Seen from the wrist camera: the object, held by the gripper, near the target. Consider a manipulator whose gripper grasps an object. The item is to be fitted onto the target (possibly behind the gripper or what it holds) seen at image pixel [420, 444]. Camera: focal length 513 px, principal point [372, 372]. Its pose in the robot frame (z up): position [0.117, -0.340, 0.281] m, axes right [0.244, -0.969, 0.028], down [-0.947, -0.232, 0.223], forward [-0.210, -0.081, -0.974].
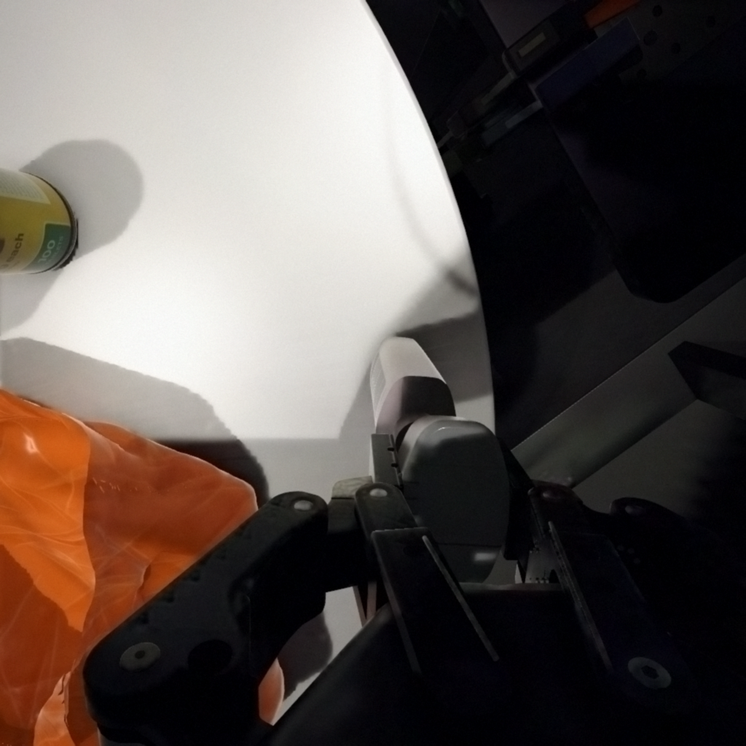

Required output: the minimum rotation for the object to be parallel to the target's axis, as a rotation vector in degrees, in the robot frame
[2, -14, 0]
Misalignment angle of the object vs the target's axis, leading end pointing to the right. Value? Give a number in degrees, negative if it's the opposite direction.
-6
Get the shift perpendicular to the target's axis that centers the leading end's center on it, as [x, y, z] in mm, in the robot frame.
[2.5, 3.6, 0.0]
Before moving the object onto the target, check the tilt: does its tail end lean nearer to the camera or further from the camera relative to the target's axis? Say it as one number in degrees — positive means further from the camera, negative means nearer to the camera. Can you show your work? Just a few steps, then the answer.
Leading end at [440, 489]
20 mm back along its center line: [454, 505]
If it were straight, that would be at [452, 522]
The difference has a component of 14.4 px nearer to the camera
At about 3.39 px/mm, that's 14.4 / 3.39 = 4.2 mm
Its tail end leans asin(4.2 / 20) = 12° that way, so its leading end points further from the camera
Answer: -12
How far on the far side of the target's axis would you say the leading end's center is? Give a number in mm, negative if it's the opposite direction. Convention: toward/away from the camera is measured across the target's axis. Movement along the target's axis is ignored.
+4.1
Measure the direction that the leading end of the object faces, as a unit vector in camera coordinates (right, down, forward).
[-0.06, 0.01, 1.00]
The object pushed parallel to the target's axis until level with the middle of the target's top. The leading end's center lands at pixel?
[427, 453]
